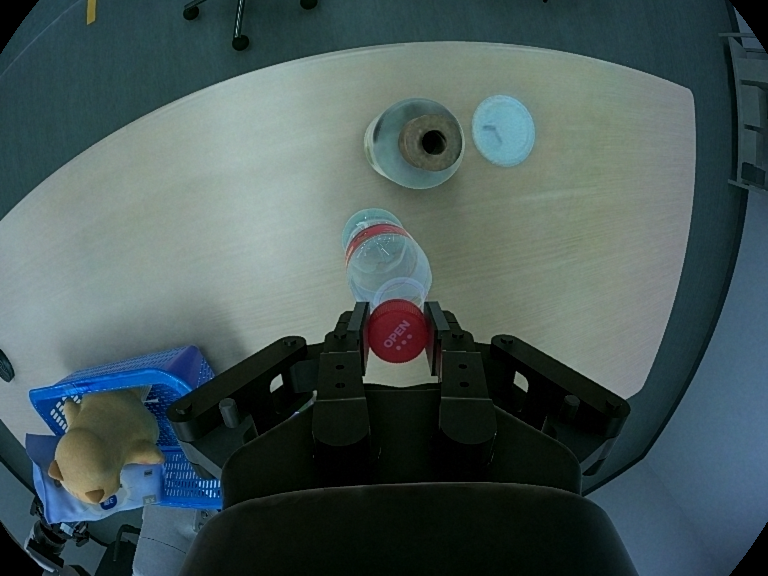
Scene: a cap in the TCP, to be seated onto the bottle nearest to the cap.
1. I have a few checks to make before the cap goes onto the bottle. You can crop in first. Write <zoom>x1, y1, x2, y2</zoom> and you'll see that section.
<zoom>320, 240, 460, 380</zoom>
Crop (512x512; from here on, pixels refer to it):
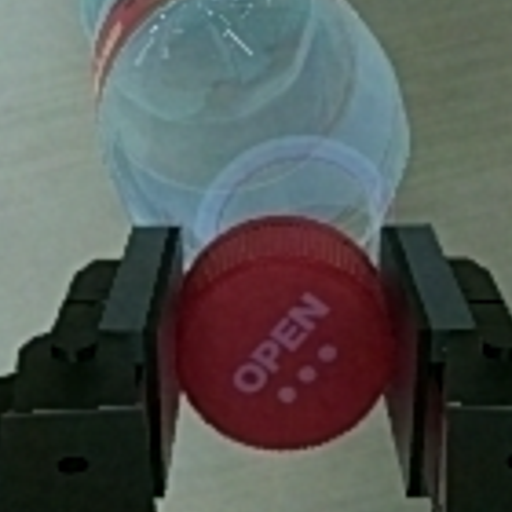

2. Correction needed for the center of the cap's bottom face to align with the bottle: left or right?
Right

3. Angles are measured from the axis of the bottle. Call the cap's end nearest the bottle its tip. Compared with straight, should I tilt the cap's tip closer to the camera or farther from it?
Closer to the camera.

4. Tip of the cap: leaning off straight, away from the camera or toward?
Away

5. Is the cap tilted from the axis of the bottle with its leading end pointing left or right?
Right

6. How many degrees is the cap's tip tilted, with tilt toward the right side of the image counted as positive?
7°

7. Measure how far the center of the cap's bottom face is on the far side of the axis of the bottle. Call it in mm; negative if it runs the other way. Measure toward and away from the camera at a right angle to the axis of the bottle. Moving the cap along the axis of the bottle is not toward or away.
-2.3

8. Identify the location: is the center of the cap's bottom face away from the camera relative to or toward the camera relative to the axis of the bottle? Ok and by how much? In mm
Toward, 2.3 mm
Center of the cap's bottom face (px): (282, 313)
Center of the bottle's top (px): (296, 232)
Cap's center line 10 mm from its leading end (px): (283, 344)
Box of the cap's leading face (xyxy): [178, 215, 386, 404]
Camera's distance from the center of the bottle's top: 17.7 cm
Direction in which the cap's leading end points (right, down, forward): [0.02, -0.29, 0.96]
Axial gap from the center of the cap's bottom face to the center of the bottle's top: 22.7 mm
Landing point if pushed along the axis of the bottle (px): (254, 235)
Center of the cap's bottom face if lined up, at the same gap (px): (329, 309)
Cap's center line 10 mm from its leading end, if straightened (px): (296, 353)
